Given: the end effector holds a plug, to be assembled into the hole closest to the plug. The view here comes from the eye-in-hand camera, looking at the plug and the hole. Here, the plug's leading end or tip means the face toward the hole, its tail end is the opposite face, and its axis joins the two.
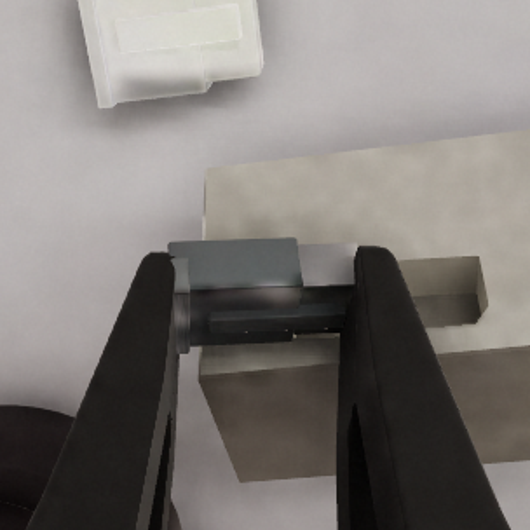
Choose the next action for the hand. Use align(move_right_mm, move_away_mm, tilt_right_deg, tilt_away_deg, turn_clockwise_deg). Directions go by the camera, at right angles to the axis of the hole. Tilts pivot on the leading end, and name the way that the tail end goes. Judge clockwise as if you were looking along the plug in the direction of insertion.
align(14.5, 3.5, -12, 5, 4)
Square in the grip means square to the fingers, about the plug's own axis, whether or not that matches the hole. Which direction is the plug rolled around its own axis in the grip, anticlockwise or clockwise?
Anticlockwise
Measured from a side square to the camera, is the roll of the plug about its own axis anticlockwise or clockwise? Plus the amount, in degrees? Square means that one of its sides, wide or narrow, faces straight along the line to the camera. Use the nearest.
12 degrees anticlockwise
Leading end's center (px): [259, 325]
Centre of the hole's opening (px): [385, 296]
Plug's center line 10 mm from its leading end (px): [265, 274]
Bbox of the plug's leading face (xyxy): [170, 299, 346, 354]
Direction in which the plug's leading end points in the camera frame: [-0.06, 0.53, 0.85]
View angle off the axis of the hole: 36 degrees
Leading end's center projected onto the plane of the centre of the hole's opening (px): [263, 342]
